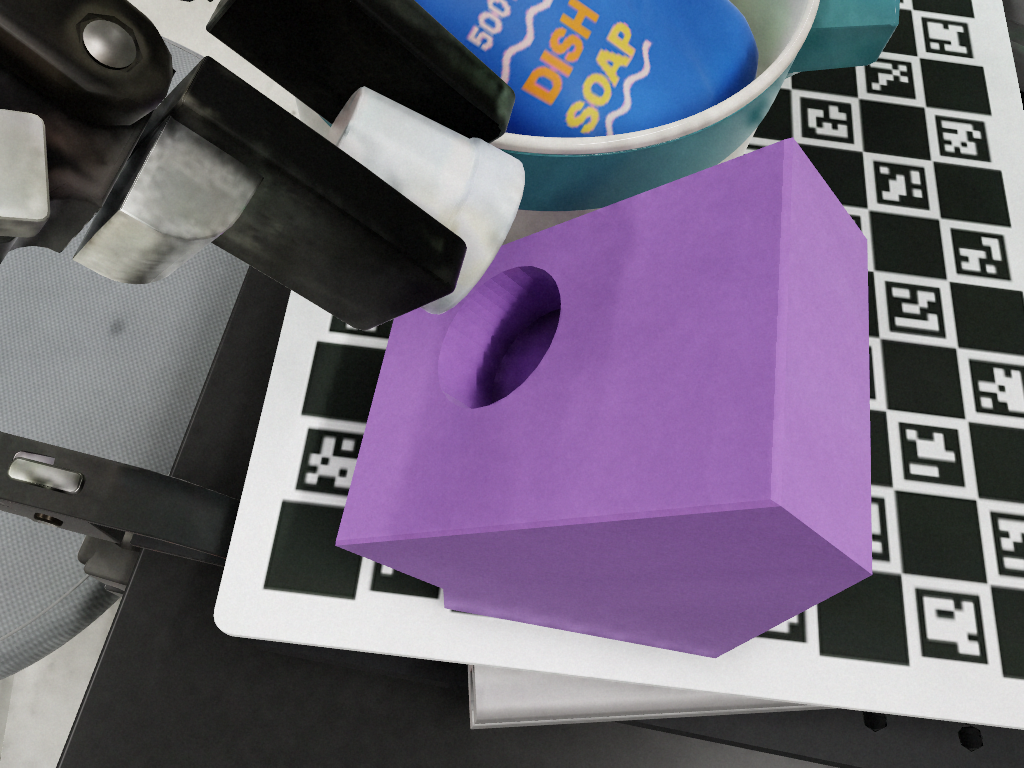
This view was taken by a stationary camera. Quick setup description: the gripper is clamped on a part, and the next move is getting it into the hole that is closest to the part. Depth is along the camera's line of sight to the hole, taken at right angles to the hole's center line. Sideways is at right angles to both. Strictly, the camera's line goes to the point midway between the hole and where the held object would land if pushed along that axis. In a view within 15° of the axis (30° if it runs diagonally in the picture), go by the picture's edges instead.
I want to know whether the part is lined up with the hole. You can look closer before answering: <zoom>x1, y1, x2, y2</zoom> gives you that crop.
<zoom>200, 50, 710, 560</zoom>
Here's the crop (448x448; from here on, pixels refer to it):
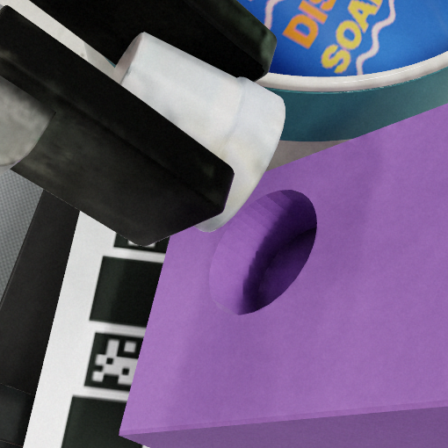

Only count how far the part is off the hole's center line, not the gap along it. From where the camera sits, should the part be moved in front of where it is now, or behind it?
behind

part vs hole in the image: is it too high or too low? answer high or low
high

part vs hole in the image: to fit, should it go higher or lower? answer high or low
low

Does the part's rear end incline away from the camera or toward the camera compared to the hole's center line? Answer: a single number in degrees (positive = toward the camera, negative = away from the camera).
-15

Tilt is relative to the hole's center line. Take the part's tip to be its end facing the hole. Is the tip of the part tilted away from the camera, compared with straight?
No

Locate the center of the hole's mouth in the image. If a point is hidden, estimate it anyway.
(260, 250)

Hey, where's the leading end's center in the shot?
(242, 165)

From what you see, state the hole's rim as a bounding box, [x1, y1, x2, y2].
[209, 189, 316, 315]

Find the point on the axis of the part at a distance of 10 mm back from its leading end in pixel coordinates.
(190, 134)

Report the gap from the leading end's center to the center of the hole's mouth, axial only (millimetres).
21.4 mm

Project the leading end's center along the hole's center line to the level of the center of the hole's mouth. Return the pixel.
(322, 229)
